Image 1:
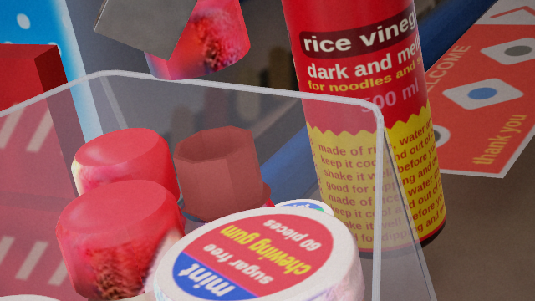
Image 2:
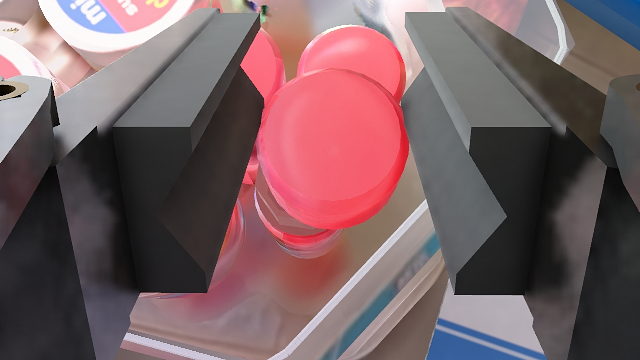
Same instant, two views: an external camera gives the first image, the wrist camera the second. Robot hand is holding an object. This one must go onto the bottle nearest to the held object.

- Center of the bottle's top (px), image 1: (212, 144)
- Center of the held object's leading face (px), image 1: (200, 58)
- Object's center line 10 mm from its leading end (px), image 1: (190, 25)
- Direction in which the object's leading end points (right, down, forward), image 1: [0.24, 0.87, 0.43]
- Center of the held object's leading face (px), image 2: (332, 162)
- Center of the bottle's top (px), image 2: (301, 175)
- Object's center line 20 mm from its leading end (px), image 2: (332, 133)
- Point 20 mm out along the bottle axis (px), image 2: (298, 156)
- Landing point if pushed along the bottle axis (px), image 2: (330, 183)
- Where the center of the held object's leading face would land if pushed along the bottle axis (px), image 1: (218, 132)
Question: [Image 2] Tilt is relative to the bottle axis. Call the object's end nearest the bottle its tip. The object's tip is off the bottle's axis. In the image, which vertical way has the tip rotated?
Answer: Down
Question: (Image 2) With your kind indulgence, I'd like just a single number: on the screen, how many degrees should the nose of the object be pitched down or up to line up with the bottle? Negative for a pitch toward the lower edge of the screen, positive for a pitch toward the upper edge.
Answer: +2.5°
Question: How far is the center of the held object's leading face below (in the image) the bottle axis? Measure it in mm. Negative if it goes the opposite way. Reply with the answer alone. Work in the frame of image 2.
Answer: 2.2
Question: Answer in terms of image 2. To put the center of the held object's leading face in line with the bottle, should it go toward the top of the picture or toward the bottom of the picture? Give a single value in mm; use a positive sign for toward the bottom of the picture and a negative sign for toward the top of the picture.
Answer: -2.2
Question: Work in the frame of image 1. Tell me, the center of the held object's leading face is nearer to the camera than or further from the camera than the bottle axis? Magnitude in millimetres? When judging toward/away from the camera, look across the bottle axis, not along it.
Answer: Further, 7.4 mm
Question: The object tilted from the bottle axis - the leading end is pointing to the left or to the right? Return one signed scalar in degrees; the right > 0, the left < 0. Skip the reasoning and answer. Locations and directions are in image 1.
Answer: 2.5
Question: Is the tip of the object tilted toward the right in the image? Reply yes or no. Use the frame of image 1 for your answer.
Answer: yes
